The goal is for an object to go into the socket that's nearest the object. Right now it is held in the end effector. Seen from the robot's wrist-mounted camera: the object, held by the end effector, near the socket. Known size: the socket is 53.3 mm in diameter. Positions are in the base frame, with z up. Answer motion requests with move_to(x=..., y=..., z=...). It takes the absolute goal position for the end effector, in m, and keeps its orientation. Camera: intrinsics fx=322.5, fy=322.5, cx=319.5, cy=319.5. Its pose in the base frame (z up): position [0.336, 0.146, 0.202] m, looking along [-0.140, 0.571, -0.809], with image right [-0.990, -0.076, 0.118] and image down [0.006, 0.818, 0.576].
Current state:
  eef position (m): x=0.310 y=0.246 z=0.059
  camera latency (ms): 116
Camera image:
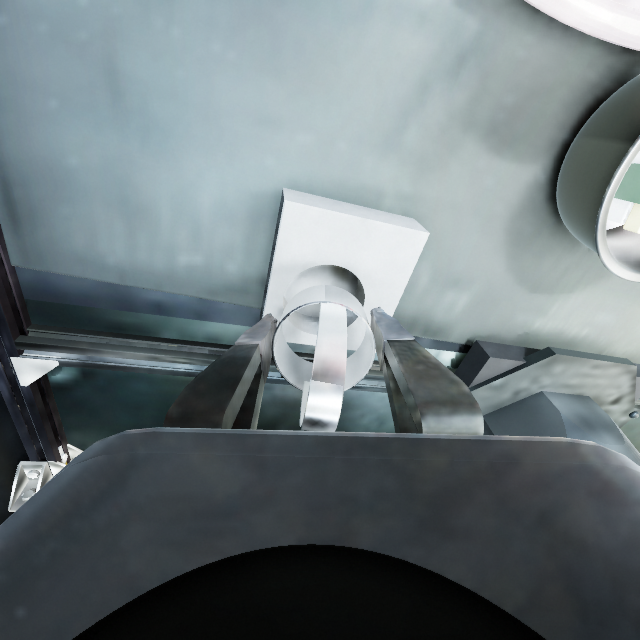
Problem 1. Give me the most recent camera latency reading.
116 ms
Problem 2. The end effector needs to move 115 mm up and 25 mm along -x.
move_to(x=0.285, y=0.246, z=0.174)
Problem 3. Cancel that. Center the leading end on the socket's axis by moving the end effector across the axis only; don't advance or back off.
move_to(x=0.306, y=0.246, z=0.059)
